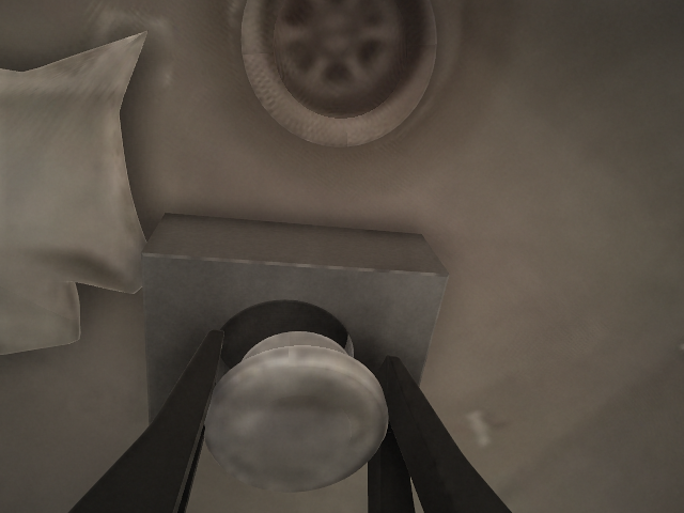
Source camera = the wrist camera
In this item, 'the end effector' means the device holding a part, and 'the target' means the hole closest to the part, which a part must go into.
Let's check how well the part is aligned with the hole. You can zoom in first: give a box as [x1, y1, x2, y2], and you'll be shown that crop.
[150, 240, 420, 510]
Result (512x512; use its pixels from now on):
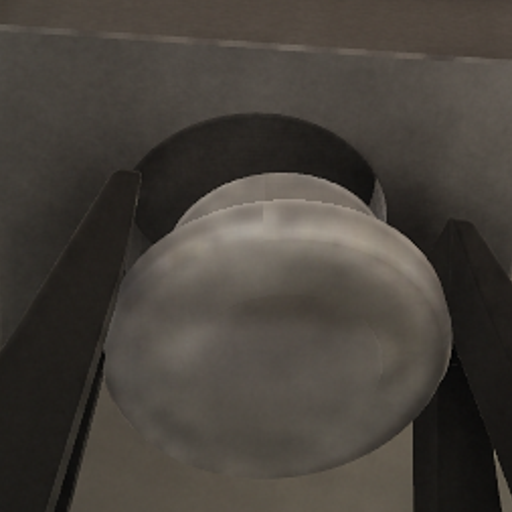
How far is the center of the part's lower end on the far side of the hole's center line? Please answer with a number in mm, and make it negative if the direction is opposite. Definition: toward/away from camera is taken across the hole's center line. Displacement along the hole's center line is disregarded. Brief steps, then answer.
Leading end at (277,263), hole at (252,229)
Gap along the axis ≈ 4.1 mm
Pushed straight in, it lands at (276,243)
Its miss has a component of 15.9 px to the far side
Scale that way ≈ 5.75 px/mm
Offset = 15.9 / 5.75 = 2.8 mm
Answer: +2.8
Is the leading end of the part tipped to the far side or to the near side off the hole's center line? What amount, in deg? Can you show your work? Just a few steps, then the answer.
Leading end at (277,263)
10 mm back along its center line: (279,318)
If it were straight, that would be at (280,316)
The difference has a component of 1.1 px to the far side
At about 6.04 px/mm, that's 1.1 / 6.04 = 0.2 mm
Its tail end leans asin(0.2 / 10) = 1° that way, so its leading end points to the near side
Answer: 1 degree to the near side
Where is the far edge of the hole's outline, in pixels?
(256,331)
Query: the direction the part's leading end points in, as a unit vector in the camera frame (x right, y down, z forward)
[-0.11, -0.45, 0.88]
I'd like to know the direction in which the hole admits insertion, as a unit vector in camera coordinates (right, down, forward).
[-0.12, -0.44, 0.89]
